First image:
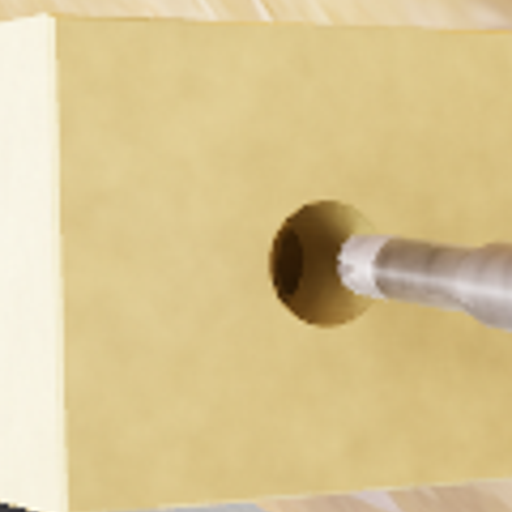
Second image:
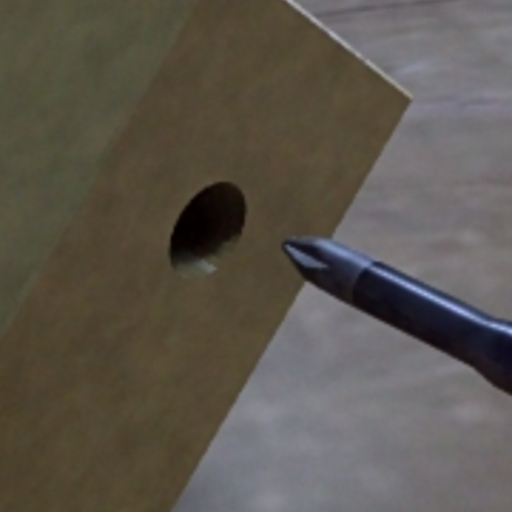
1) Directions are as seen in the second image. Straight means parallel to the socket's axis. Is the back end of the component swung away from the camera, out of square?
No
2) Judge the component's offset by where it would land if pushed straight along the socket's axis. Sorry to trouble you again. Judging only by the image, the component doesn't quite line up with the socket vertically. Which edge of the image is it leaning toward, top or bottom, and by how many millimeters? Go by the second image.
Top, 2.7 mm
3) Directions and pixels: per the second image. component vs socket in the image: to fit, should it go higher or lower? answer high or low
low
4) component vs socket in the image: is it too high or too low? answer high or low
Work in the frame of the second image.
high
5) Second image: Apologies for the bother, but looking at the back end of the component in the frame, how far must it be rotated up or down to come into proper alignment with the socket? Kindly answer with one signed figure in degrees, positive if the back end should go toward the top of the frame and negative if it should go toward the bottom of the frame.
-3°
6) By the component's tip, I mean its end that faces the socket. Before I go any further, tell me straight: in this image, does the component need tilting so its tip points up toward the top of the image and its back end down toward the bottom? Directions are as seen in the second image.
Yes
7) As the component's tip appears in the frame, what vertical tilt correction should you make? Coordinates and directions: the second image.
Tip tilted up
